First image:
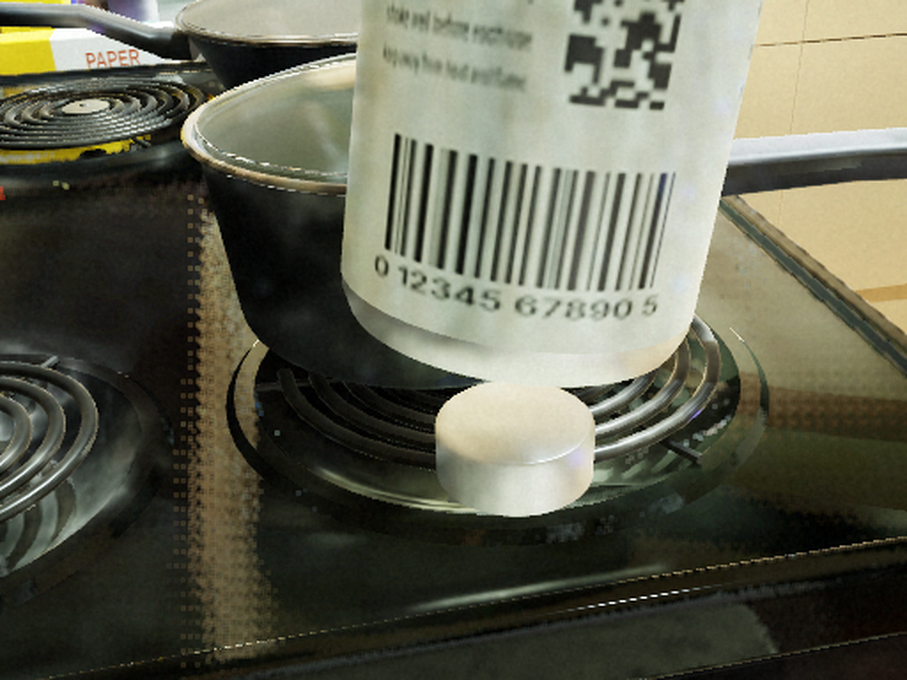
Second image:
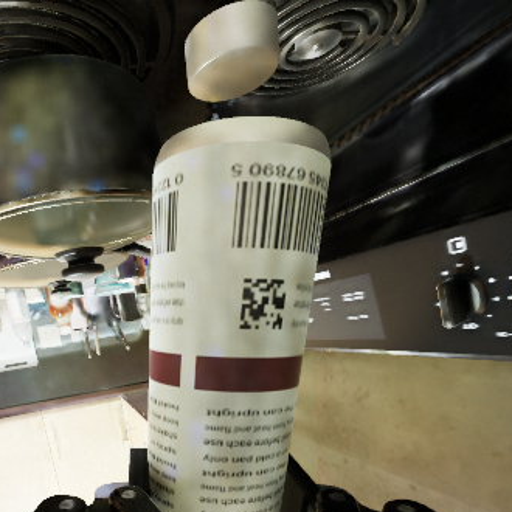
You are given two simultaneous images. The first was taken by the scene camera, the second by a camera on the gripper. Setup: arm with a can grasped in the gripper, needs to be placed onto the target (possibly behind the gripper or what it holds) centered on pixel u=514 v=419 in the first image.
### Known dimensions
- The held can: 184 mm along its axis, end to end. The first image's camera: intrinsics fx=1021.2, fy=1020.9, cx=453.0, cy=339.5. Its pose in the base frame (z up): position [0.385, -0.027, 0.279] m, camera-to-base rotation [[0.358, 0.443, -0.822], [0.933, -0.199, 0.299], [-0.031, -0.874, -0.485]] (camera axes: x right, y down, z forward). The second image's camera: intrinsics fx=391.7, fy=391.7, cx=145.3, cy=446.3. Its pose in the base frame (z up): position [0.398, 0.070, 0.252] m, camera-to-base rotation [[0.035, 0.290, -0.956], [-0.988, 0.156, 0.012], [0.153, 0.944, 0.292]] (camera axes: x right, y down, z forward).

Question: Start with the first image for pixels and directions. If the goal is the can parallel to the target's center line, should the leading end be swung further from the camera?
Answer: yes

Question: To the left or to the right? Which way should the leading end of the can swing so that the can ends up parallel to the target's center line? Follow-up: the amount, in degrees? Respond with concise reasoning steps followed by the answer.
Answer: Leading end at (511, 316)
30 mm back along its center line: (540, 121)
If it were straight, that would be at (511, 125)
The difference has a component of 29.8 px to the right
At about 7.15 px/mm, that's 29.8 / 7.15 = 4.2 mm
Its rear end leans asin(4.2 / 30) = 8° that way, so its leading end points to the left
Final answer: 8 degrees right
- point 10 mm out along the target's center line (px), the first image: (514, 365)
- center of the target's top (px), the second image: (232, 78)
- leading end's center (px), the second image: (240, 152)
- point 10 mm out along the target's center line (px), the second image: (235, 118)
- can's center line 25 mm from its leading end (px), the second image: (232, 243)
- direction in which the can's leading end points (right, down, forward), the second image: [0.02, -0.94, -0.33]
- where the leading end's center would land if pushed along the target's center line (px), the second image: (234, 77)
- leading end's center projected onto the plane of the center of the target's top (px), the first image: (512, 420)

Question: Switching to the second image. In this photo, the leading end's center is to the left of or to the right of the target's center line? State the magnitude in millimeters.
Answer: 0.6 mm right

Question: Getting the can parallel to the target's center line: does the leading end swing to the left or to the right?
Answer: left
